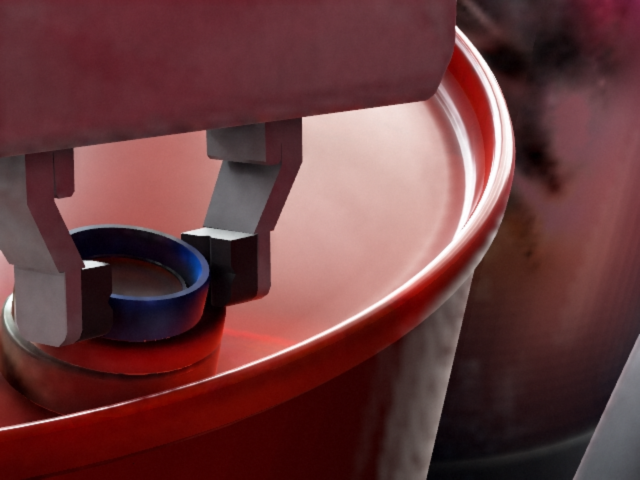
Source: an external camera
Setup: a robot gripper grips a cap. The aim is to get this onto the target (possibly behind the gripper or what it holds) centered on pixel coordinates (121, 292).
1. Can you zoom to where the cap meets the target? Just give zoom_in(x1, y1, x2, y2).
zoom_in(0, 100, 380, 480)
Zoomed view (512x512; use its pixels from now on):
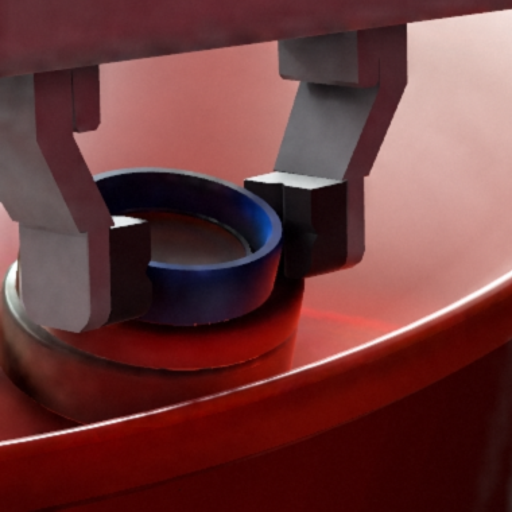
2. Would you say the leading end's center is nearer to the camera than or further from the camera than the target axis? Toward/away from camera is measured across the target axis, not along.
nearer
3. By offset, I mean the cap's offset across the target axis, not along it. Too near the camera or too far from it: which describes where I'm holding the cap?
Too near the camera.
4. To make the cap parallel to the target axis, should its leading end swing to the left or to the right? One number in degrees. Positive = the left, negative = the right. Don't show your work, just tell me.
0
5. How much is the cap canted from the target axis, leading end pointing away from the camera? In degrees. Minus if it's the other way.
0
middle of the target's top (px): (163, 259)
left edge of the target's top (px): (19, 241)
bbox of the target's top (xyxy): [20, 194, 304, 332]
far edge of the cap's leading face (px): (171, 225)
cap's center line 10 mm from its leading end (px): (171, 226)
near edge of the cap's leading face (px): (158, 327)
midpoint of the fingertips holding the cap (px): (202, 300)
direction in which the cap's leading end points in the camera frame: [-0.16, 0.89, 0.43]
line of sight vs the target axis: 62 degrees
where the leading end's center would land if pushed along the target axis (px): (164, 281)
